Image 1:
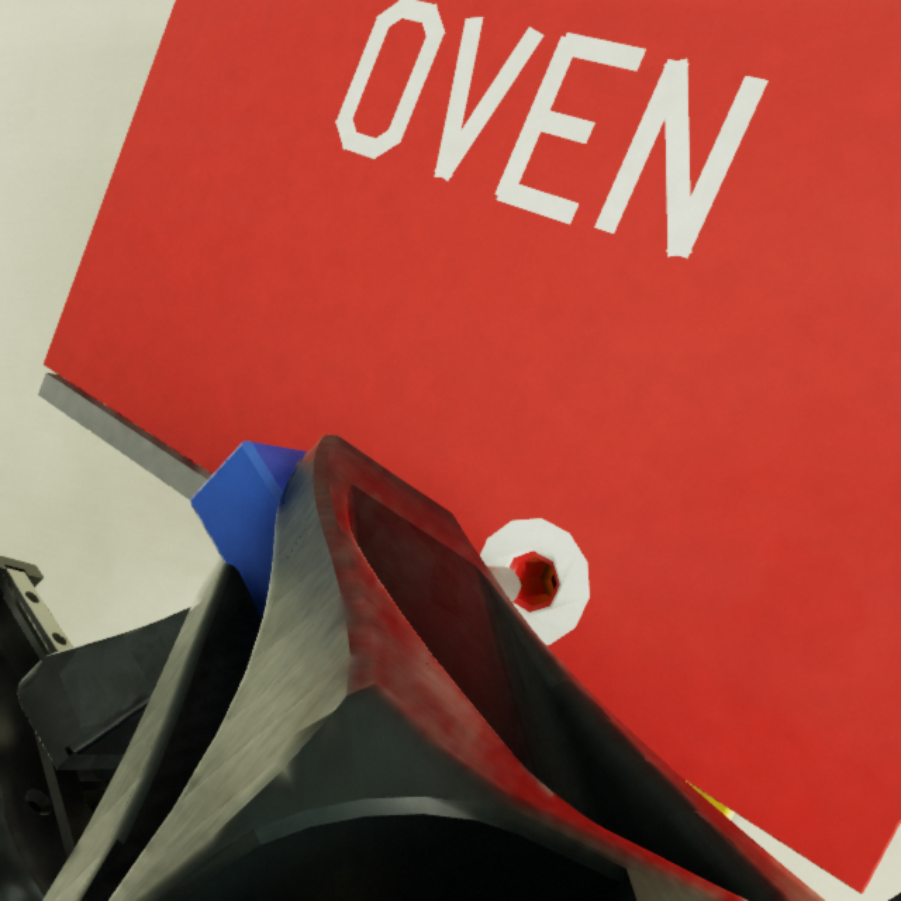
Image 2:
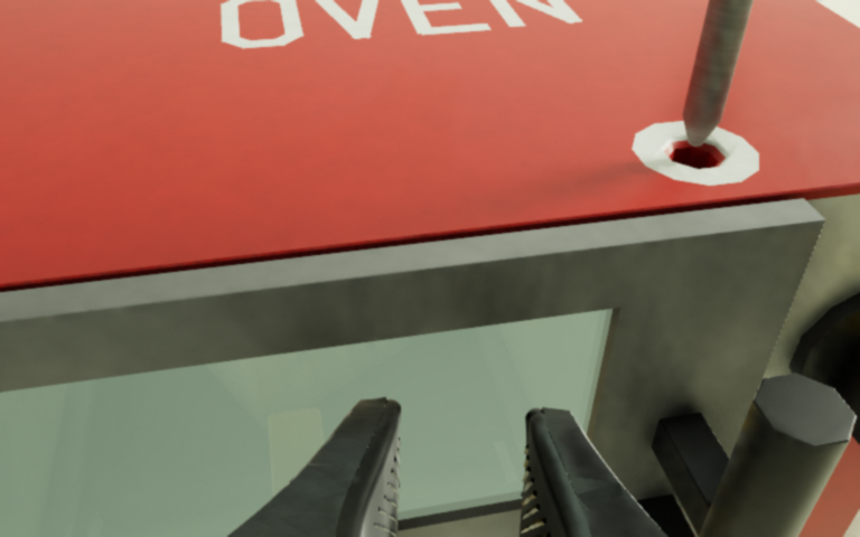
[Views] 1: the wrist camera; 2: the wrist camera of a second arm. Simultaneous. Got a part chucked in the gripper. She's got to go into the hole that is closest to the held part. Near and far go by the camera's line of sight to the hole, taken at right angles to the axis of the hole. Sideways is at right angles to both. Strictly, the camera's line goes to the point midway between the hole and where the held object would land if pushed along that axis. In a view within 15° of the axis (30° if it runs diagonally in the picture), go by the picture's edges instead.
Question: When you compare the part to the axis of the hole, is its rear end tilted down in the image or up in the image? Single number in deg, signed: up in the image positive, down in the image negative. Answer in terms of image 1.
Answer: 1
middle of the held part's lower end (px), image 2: (694,144)
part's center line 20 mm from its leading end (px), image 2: (725,22)
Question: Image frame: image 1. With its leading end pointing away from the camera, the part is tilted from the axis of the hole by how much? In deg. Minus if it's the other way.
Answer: 1
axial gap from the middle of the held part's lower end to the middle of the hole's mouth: 2.1 mm
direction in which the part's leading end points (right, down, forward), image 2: [-0.02, 0.79, 0.61]
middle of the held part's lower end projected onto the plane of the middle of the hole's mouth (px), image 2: (691,155)
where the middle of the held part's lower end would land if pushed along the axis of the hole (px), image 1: (521,584)
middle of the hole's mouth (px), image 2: (695,151)
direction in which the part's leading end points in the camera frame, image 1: [0.48, 0.11, 0.87]
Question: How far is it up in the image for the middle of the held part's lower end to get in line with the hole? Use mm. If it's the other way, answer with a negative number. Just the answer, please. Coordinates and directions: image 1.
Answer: 0.4
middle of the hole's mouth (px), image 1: (530,581)
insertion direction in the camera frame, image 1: [0.50, 0.09, 0.86]
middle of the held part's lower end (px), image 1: (515,585)
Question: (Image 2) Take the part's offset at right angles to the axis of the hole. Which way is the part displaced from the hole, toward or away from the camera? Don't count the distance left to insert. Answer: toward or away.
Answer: toward
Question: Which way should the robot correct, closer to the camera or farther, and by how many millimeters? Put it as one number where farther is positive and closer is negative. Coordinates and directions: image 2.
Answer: +1.6 mm
